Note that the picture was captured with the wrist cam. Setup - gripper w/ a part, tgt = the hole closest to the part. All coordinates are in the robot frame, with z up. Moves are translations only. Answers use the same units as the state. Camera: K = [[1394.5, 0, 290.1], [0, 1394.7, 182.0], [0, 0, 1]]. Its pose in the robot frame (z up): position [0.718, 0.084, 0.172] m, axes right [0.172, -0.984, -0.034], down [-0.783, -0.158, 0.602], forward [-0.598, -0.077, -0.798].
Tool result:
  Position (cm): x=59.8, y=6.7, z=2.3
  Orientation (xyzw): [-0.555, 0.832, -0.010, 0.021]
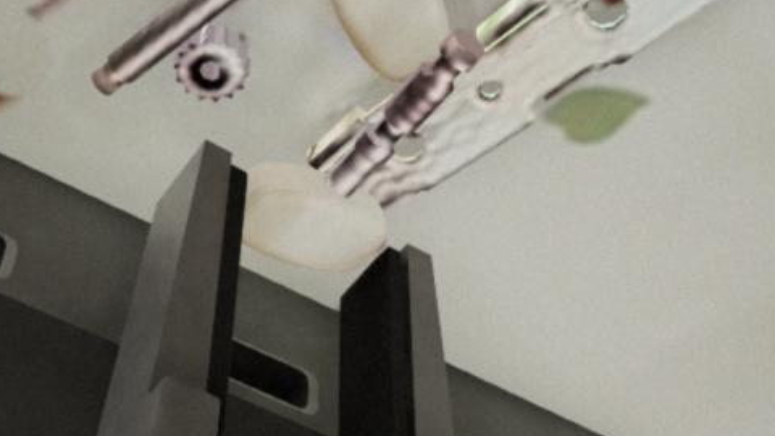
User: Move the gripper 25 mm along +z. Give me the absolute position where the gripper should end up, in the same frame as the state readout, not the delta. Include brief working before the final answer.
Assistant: Now at x=59.8, y=6.7, z=2.3
Move by x=0.0, y=0.0, z=2.5
x: 59.8 + 0.0 = 59.8
y: 6.7 + 0.0 = 6.7
z: 2.3 + 2.5 = 4.8
=> x=59.8, y=6.7, z=4.8
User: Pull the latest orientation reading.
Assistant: [-0.555, 0.832, -0.010, 0.021]
